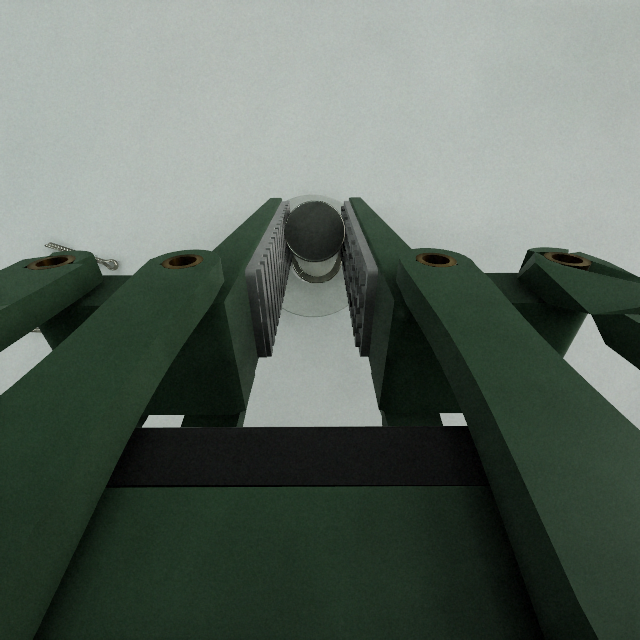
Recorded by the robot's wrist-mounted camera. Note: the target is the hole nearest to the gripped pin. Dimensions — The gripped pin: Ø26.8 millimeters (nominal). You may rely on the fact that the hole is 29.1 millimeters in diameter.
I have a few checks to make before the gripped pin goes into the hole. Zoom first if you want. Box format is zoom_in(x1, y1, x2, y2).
zoom_in(260, 210, 370, 320)
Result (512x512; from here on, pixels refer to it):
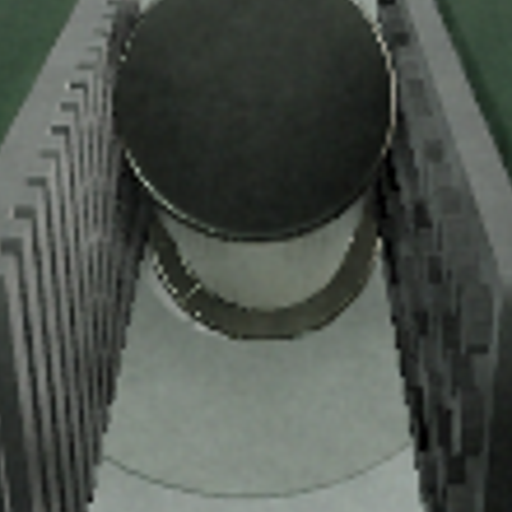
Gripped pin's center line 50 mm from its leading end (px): x=258, y=142
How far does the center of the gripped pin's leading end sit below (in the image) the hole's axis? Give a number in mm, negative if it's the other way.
0.0
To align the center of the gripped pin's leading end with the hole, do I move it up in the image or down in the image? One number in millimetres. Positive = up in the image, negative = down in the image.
0.0
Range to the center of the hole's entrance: 18.1 cm
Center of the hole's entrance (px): x=246, y=225
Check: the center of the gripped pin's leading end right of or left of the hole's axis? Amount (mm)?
Right, 2.2 mm
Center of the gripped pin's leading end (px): x=264, y=226
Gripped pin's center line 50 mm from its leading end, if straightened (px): x=268, y=230
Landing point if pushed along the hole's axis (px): x=264, y=225
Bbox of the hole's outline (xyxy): [132, 107, 360, 340]
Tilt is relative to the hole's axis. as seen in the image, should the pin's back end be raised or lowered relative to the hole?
it should be lowered.
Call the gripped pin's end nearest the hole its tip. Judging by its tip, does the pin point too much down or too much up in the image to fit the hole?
down
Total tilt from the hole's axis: 8°
